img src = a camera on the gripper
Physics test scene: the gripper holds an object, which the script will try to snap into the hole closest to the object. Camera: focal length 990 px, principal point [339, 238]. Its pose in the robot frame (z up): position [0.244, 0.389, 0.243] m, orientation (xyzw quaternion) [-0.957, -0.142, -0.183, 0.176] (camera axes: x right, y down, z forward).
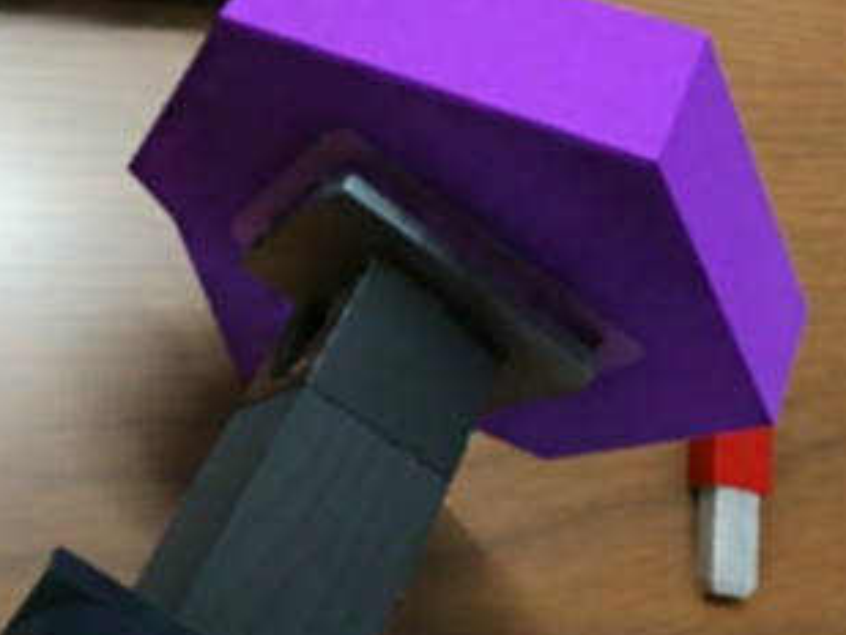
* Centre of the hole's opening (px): [416, 287]
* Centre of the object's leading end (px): [413, 294]
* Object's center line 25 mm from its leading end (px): [346, 423]
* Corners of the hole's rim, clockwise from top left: [251, 239], [351, 151], [614, 344], [465, 388]
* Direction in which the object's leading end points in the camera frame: [0.45, -0.77, 0.46]
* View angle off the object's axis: 64 deg
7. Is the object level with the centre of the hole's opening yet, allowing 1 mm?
No
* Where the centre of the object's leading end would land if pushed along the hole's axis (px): [423, 275]
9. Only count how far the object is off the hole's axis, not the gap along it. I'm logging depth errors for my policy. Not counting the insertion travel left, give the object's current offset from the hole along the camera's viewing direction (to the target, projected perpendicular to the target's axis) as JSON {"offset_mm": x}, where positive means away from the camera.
{"offset_mm": -5.0}
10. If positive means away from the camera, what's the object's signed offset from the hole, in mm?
-5.0 mm
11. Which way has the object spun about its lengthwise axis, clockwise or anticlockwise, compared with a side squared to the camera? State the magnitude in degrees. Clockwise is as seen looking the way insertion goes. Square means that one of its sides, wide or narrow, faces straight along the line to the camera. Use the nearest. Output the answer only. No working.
Clockwise, 18 deg
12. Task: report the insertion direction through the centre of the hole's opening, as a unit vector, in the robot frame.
[0.27, 0.96, 0.00]
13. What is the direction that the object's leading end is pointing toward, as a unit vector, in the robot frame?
[0.28, 0.96, 0.00]
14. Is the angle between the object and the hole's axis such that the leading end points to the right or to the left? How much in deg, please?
0 deg
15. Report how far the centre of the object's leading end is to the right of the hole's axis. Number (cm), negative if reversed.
0.01
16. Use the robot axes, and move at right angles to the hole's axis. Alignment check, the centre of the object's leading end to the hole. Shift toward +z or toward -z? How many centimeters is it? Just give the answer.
-z, 0.48 cm
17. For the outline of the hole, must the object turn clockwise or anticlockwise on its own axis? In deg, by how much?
Anticlockwise, 1 deg
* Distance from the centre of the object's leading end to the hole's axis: 0.50 cm
